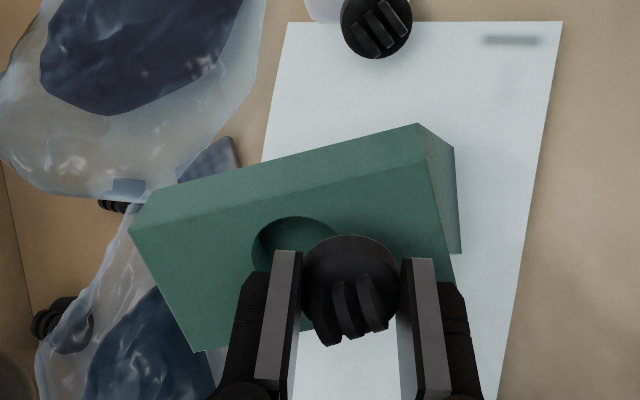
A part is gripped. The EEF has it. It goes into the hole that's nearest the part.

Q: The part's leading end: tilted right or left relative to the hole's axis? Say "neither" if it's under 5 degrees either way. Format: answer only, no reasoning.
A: neither
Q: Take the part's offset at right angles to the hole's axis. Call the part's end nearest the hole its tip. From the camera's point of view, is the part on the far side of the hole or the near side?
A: The near side
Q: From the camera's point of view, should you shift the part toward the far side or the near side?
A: The far side
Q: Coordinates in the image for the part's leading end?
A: (349, 275)
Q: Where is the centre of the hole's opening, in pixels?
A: (298, 257)
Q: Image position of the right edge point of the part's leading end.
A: (399, 280)
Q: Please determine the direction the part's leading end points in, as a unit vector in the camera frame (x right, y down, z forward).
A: [0.05, -0.50, 0.87]
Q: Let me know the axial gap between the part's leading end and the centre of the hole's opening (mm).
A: 11.9 mm
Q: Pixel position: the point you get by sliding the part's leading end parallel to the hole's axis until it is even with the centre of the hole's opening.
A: (349, 250)
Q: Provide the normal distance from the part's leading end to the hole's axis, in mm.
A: 14.9 mm
